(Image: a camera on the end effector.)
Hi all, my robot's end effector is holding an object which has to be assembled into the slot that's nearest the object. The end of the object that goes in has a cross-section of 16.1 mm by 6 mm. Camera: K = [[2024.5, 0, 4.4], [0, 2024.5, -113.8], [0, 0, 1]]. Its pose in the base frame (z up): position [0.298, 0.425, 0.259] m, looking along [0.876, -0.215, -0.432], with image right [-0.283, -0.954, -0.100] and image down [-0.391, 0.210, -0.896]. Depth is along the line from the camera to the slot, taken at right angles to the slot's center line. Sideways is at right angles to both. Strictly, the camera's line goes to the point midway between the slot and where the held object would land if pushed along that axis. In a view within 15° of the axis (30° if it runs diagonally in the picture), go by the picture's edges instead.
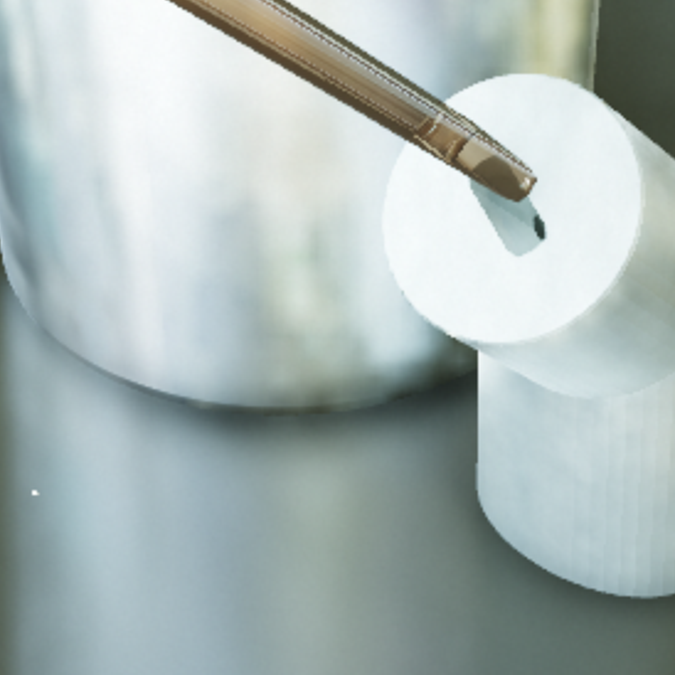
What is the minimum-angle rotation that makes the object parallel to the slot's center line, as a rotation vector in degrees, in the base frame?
[0, 6, -5]
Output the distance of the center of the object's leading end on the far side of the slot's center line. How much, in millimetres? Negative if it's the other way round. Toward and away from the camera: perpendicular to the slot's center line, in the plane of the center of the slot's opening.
+4.2
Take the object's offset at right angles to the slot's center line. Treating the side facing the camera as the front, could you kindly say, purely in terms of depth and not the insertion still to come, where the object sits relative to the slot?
Behind it
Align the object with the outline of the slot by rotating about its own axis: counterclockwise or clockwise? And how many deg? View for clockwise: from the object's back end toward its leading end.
17° clockwise
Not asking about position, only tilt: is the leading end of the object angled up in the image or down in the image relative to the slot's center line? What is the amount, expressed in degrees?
1° up
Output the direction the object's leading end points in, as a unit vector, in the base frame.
[0.39, -0.62, -0.68]
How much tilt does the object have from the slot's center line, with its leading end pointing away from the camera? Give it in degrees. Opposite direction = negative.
+7
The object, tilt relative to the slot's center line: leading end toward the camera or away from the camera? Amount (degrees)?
7° away
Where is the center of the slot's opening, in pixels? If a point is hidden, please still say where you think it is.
(506, 205)
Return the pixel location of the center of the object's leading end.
(494, 163)
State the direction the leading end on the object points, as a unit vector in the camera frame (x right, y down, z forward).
[0.55, 0.33, 0.77]
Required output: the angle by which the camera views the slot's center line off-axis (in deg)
31
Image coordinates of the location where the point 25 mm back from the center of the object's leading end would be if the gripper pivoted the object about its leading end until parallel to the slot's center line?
(416, 108)
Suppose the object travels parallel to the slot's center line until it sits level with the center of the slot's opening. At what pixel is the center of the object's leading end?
(501, 168)
